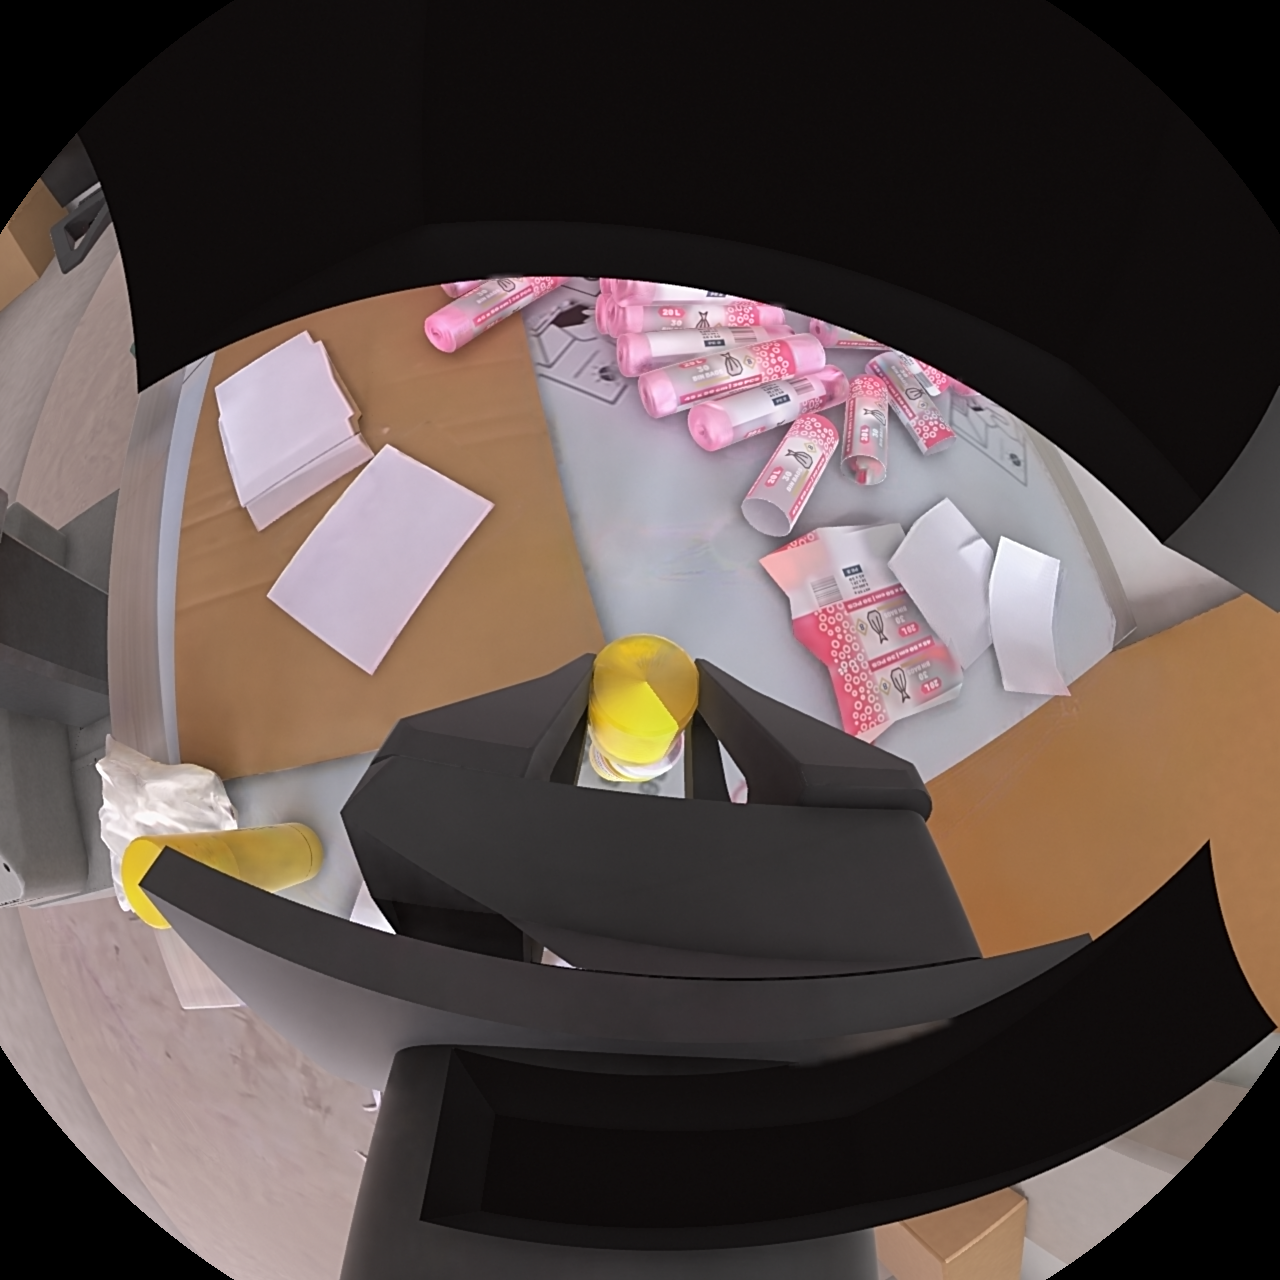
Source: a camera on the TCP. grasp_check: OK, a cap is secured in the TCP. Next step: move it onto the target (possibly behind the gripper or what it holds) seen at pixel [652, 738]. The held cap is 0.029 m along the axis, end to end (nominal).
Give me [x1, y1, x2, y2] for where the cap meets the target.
[540, 640, 720, 820]
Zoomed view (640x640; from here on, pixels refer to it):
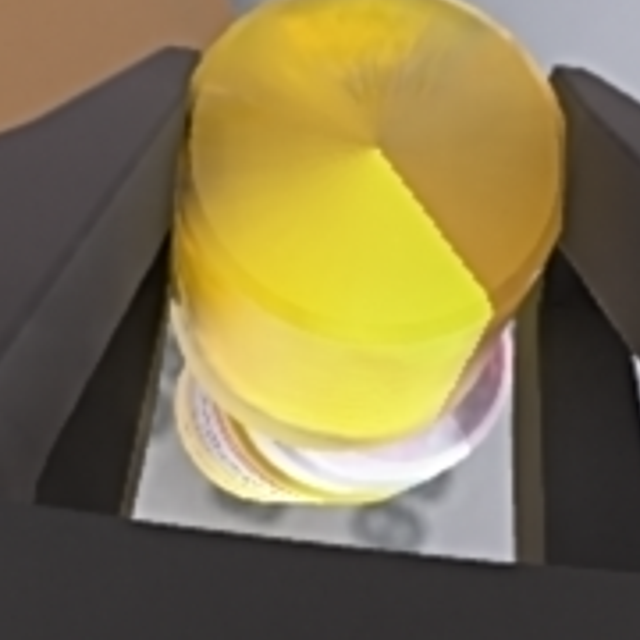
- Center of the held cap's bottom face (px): (335, 293)
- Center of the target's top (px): (400, 350)
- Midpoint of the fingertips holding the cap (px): (362, 136)
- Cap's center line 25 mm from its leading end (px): (369, 171)
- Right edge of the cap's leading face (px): (498, 293)
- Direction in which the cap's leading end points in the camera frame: [-0.10, 0.47, 0.88]
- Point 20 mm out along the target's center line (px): (451, 327)
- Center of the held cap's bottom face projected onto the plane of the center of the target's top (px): (325, 300)
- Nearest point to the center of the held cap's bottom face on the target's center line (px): (412, 345)
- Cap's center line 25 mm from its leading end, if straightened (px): (391, 250)
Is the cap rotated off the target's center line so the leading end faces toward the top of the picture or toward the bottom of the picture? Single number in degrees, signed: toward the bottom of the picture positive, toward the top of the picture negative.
+12
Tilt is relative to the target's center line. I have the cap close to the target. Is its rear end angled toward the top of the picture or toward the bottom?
Top
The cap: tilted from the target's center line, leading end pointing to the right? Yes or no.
Yes
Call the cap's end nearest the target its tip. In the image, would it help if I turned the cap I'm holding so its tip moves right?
No
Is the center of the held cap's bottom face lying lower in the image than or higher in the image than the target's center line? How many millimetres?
Higher, 4 mm
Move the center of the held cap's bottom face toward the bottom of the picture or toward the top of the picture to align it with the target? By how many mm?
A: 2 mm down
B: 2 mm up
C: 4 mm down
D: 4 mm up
C
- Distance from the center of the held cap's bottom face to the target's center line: 7 mm
